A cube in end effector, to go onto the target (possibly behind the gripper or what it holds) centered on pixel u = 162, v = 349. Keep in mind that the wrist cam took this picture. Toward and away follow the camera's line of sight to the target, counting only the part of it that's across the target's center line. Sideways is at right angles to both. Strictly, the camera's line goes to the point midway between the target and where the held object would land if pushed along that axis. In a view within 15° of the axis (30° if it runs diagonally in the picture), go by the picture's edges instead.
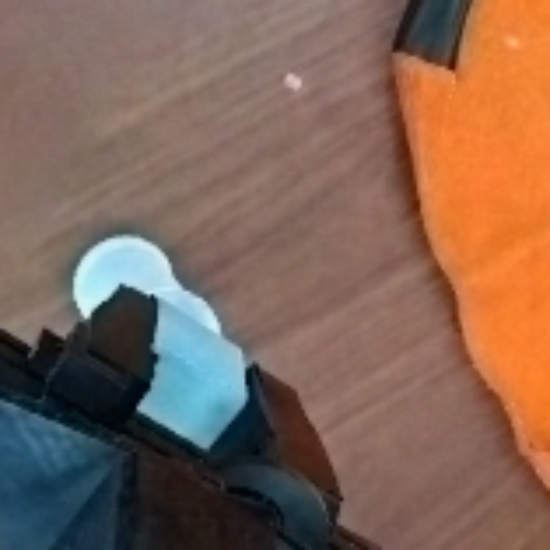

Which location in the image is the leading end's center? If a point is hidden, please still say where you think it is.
[169, 361]
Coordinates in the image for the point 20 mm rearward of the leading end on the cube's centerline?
[166, 403]
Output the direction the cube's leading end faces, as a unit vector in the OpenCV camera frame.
[0.06, -0.31, 0.95]
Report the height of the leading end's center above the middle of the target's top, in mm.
6.4 mm
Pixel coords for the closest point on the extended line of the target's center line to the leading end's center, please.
[169, 360]
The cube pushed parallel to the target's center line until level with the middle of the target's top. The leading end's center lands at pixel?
[162, 350]
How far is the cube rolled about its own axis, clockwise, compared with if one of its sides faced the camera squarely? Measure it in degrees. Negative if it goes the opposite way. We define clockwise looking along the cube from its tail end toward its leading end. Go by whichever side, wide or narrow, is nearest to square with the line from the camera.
30.9
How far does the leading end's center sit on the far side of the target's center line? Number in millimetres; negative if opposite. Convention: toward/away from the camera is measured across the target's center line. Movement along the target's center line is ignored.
0.2
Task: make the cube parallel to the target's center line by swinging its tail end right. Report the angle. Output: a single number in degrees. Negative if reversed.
14.9
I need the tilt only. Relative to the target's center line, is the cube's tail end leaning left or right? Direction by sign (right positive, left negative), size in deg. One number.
-14.9
